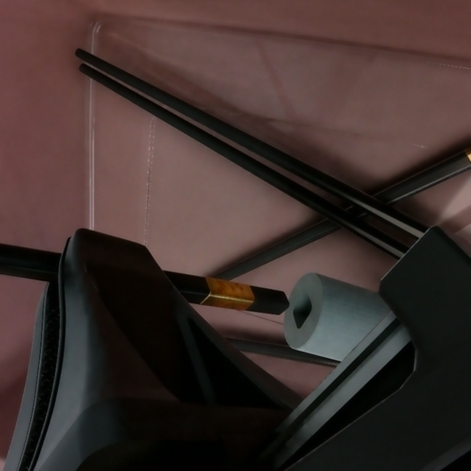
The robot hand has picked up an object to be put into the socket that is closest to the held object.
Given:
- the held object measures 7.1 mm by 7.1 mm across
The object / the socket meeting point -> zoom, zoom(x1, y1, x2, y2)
zoom(200, 260, 340, 400)
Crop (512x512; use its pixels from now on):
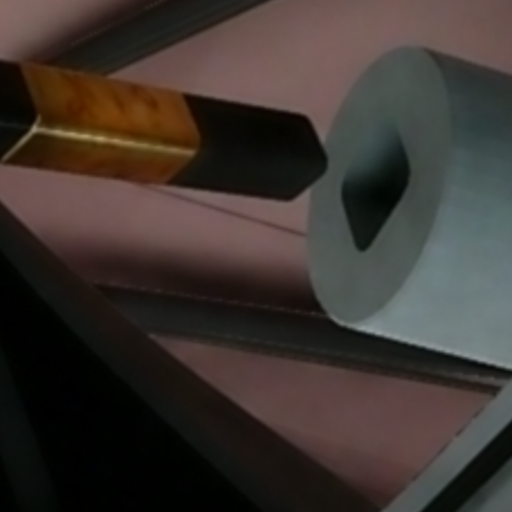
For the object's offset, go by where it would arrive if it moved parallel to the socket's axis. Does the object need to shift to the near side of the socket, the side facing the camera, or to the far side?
far
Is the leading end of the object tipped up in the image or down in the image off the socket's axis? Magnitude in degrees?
Up, 5°
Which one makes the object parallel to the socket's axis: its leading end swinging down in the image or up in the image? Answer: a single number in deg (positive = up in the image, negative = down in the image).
-5
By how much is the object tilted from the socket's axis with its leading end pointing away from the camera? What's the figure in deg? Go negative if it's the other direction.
+24
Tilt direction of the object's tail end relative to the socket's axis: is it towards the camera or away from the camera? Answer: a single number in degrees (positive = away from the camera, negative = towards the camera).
-24
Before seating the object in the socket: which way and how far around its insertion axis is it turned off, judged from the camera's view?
clockwise 10°
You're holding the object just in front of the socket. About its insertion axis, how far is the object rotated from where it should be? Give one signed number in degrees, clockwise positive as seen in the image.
+10°
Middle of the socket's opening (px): (374, 182)
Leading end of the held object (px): (298, 158)
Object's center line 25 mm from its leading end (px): (110, 128)
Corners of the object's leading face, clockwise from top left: (261, 149), (308, 108), (336, 168), (288, 209)
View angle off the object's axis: 42°
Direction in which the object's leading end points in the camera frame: [0.72, 0.19, 0.67]
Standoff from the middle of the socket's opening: 10 mm
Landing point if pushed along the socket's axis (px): (388, 184)
